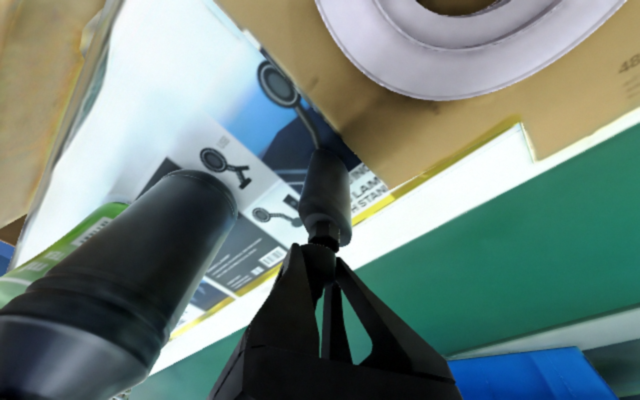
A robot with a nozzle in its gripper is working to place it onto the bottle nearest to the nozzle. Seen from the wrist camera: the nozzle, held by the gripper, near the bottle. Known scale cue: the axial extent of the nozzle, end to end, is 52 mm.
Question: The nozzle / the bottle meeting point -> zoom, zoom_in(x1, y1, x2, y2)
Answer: zoom_in(260, 200, 370, 310)
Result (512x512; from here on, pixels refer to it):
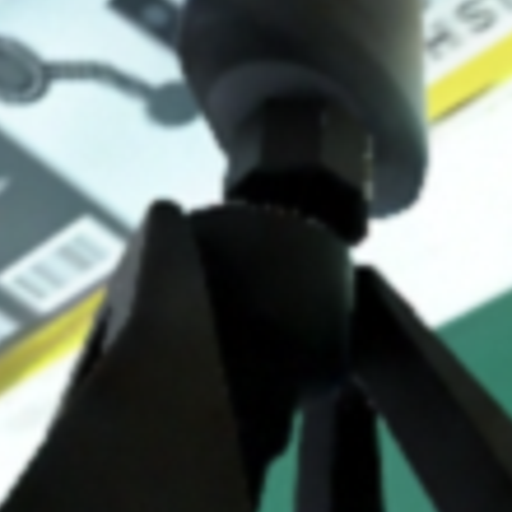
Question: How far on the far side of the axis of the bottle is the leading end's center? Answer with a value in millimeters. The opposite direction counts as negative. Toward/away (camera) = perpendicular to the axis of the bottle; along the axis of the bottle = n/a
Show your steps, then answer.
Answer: Leading end at (253, 254), bottle at (295, 216)
Gap along the axis ≈ 8.4 mm
Pushed straight on, it lands at (259, 207)
Its miss has a component of 4.1 px to the near side
Scale that way ≈ 5.23 px/mm
Offset = 4.1 / 5.23 = 0.8 mm
So: -0.8
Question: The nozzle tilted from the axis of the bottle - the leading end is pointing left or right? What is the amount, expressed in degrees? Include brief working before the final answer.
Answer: Leading end at (253, 254)
10 mm back along its center line: (244, 327)
If it were straight, that would be at (245, 316)
The difference has a component of 0.2 px left
At about 8.12 px/mm, that's 0.2 / 8.12 = 0.0 mm
Its rear end leans asin(0.0 / 10) = 0° that way
So: 0 degrees
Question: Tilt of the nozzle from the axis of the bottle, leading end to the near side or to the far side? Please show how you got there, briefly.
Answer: If it were straight, the nozzle would be seen about 48° from end-on
It's seen about 62° from end-on
Its rear end leans 62 - 48 = 14° to the far side, so its leading end points to the near side
So: near side
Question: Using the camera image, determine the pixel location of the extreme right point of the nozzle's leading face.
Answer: (353, 266)
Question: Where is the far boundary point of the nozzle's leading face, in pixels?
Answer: (249, 299)
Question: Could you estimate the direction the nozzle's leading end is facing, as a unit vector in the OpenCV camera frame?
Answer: [0.10, -0.75, 0.65]
